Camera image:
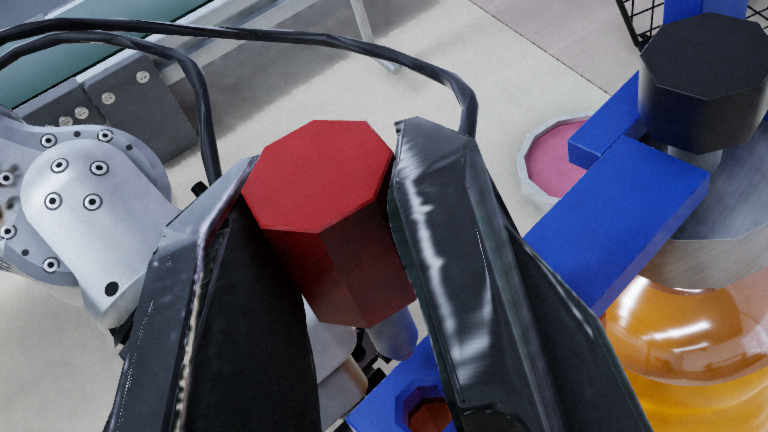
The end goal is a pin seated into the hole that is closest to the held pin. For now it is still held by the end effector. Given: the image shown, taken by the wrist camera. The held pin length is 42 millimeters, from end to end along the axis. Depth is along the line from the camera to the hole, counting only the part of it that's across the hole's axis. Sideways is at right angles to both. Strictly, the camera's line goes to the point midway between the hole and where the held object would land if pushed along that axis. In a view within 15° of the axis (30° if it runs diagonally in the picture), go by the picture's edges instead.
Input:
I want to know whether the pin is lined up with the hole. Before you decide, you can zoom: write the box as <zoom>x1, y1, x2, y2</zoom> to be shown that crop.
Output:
<zoom>280, 182, 530, 432</zoom>
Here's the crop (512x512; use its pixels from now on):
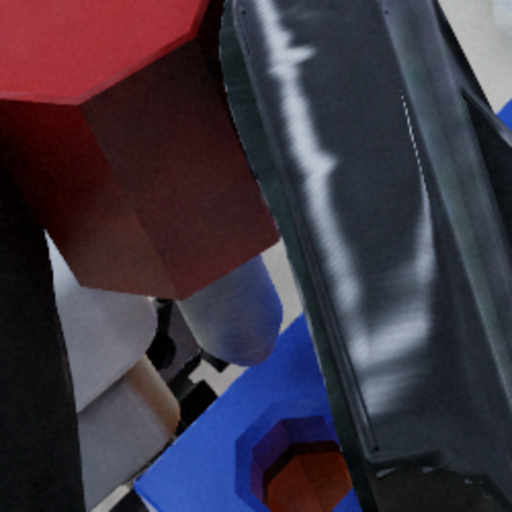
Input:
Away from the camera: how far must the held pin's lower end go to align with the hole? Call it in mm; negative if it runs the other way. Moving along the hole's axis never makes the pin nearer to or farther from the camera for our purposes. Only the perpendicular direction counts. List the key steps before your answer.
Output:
Leading end at [250, 344], hole at [300, 461]
Gap along the axis ≈ 5.2 mm
Pushed straight in, it lands at [264, 375]
Its miss has a component of 93.1 px further from the camera
Scale that way ≈ 11.62 px/mm
Offset = 93.1 / 11.62 = 8.0 mm
Answer: -8.0
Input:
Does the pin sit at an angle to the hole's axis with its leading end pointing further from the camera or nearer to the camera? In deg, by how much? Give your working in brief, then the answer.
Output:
If it were straight, the pin would be seen about 31° from end-on
It's seen about 32° from end-on
Its back end leans 32 - 31 = 1° further from the camera, so its leading end points nearer to the camera
Answer: 1 deg nearer
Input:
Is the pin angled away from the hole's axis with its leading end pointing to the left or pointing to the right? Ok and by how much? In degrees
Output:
1 deg right
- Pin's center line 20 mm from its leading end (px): [179, 198]
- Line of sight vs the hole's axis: 26 deg
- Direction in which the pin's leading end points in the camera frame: [0.26, 0.63, 0.73]
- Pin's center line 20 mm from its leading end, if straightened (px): [184, 200]
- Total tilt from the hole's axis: 1 deg
